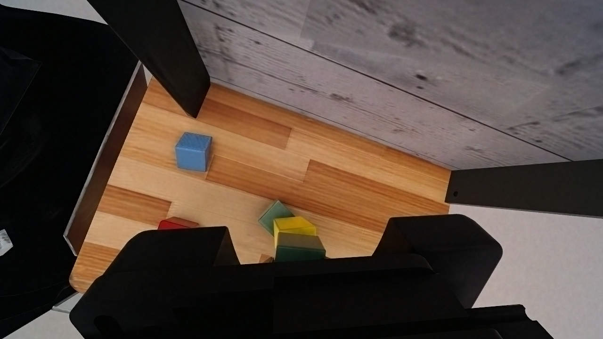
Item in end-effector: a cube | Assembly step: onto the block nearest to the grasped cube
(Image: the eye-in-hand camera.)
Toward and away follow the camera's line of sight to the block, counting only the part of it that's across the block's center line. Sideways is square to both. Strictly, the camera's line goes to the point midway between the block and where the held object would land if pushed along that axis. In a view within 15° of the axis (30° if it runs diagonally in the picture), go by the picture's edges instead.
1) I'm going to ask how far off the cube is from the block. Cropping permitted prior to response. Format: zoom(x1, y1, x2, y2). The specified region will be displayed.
zoom(250, 200, 350, 300)
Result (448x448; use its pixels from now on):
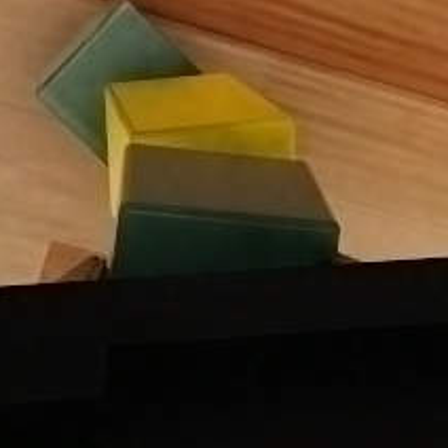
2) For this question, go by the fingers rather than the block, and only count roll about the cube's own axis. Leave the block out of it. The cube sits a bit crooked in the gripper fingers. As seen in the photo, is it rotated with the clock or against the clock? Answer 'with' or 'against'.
with
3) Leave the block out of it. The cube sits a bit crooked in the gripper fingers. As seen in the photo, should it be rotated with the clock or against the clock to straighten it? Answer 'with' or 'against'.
against
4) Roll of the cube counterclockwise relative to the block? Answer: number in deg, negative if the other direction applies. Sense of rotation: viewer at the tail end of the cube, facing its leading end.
-10
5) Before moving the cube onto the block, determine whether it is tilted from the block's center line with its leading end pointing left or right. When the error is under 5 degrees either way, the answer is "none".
Right
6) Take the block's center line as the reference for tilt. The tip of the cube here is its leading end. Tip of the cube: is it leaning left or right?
Right.
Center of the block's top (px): (219,210)
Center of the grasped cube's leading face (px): (206,241)
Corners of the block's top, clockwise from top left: (129,133), (295,116), (306,285), (139,307)
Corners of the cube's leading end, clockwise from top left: (124,140), (309,159), (286,341), (101,325)
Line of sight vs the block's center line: 18 degrees
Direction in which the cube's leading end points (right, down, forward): [-0.08, -0.01, 1.00]
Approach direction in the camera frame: [-0.18, 0.07, 0.98]
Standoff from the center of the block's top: 11.8 mm
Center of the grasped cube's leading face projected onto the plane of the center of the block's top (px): (194,221)
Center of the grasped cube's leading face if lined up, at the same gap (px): (232,229)
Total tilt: 8 degrees
